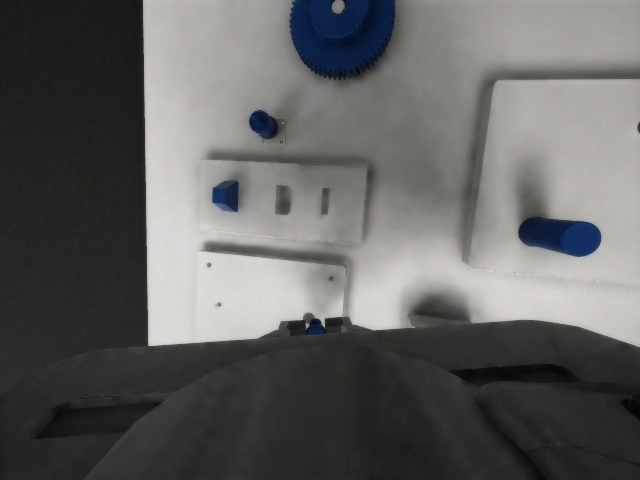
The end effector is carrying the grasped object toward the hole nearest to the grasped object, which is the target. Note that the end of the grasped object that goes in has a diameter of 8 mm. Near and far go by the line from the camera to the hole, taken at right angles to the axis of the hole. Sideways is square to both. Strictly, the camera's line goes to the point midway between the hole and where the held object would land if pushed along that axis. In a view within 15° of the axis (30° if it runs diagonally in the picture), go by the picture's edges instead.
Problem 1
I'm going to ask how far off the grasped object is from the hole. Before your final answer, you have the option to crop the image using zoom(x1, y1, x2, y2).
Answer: zoom(260, 270, 360, 370)
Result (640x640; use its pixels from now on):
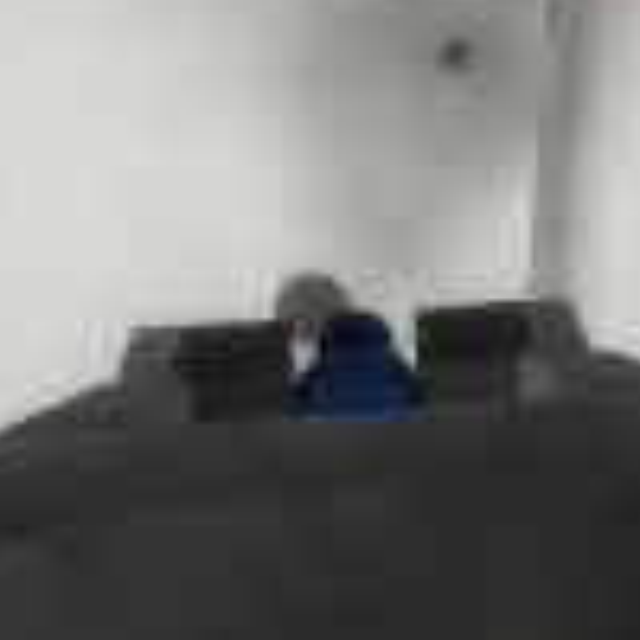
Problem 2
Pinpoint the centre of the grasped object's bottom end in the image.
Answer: [355, 346]
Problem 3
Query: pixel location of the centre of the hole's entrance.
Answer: [311, 309]
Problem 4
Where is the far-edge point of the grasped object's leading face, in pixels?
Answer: [338, 381]
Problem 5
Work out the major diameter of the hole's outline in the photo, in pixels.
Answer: 76
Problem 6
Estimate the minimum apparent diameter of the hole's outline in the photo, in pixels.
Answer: 69
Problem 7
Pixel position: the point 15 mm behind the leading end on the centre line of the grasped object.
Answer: [357, 391]
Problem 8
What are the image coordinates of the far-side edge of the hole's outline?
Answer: [295, 340]
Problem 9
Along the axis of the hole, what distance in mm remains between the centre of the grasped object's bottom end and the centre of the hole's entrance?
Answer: 9.1 mm
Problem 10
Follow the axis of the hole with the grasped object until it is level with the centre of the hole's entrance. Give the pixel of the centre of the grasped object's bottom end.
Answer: [372, 311]
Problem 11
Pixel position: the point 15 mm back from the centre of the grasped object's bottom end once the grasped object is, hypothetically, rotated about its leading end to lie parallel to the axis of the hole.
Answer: [324, 410]
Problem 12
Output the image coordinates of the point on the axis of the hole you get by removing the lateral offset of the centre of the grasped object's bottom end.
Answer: [292, 343]
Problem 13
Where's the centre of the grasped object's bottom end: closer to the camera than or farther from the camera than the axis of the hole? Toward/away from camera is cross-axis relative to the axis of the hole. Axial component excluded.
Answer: closer
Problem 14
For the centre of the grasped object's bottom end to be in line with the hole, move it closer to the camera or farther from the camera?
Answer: farther
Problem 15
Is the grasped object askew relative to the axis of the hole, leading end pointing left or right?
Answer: left
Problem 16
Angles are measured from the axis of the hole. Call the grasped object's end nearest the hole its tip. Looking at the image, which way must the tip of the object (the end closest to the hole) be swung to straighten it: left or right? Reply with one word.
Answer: right
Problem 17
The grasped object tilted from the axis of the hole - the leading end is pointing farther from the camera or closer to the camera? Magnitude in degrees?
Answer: 12° farther
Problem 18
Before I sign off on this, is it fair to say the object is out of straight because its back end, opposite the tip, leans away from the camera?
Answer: No
